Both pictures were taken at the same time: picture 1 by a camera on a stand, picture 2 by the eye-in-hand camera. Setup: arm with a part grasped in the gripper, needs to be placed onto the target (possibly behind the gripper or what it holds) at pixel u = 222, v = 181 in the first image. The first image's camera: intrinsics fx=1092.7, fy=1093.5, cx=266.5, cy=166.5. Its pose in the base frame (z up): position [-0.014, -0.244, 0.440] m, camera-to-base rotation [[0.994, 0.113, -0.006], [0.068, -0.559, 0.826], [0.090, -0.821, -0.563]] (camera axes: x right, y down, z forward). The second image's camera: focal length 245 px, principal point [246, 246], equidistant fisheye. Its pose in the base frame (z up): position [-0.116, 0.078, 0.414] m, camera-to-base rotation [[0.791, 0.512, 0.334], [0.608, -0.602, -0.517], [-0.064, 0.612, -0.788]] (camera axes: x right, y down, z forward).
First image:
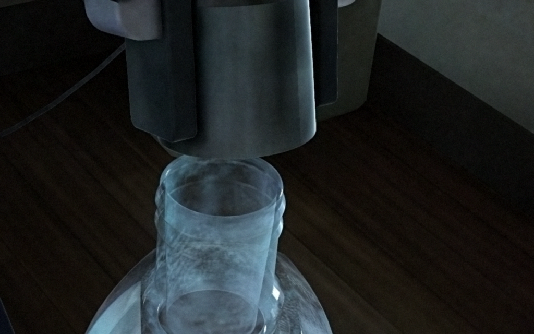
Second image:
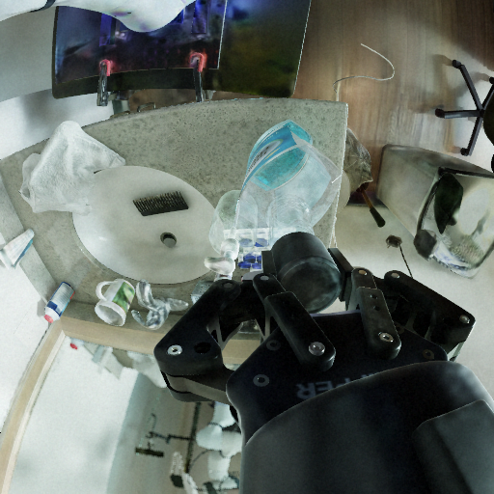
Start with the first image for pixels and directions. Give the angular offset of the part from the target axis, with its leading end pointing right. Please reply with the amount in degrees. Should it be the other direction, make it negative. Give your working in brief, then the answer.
Leading end at [237, 134]
30 mm back along its center line: [232, 25]
If it were straight, that would be at [245, 36]
The difference has a component of 14.7 px left
At about 3.86 px/mm, that's 14.7 / 3.86 = 3.8 mm
Its rear end leans asin(3.8 / 30) = 7° that way, so its leading end points right
=> 7

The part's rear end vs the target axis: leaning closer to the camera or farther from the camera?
farther

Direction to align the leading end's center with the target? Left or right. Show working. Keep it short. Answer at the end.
Leading end at [237, 134], target at [222, 181]
Gap along the axis ≈ 15.5 mm
Pushed straight on, it lands at [232, 180]
Its miss has a component of 10.7 px right
Scale that way ≈ 3.58 px/mm
Offset = 10.7 / 3.58 = 3.0 mm
=> left
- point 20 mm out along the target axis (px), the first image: [227, 120]
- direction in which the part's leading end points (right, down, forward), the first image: [0.04, 0.94, 0.34]
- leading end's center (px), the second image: [298, 258]
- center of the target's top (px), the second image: [292, 244]
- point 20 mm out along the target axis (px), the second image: [294, 261]
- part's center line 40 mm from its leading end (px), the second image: [309, 287]
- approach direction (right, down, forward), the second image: [0.06, -0.61, 0.79]
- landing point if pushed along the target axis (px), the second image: [296, 245]

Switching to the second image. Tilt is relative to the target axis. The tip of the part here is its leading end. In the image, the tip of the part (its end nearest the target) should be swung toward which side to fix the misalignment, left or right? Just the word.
right

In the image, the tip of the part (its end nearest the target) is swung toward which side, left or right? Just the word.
left
